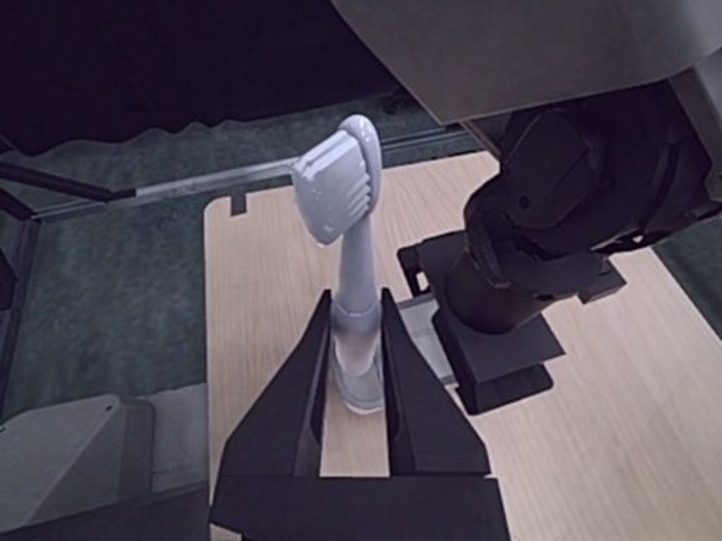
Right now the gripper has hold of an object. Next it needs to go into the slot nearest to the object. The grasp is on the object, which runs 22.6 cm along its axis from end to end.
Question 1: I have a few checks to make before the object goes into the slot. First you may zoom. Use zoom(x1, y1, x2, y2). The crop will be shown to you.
zoom(250, 280, 430, 460)
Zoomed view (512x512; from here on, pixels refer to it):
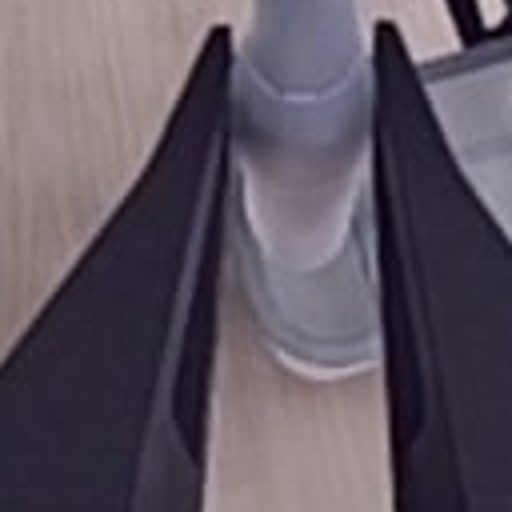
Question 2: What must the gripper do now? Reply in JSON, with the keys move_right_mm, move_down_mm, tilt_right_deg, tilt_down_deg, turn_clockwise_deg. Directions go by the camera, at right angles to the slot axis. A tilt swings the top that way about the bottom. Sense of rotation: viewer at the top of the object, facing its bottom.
{"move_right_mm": 0.2, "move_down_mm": -1.8, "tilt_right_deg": -1, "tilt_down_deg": -3, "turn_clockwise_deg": 0}
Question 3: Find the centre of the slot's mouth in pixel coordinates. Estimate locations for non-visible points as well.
[302, 228]
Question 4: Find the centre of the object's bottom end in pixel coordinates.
[301, 226]
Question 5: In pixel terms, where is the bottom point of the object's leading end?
[301, 271]
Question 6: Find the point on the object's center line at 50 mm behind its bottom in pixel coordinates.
[301, 189]
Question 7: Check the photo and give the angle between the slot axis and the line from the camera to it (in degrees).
12°
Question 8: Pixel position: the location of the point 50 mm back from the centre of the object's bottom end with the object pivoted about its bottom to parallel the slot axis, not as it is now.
[298, 179]
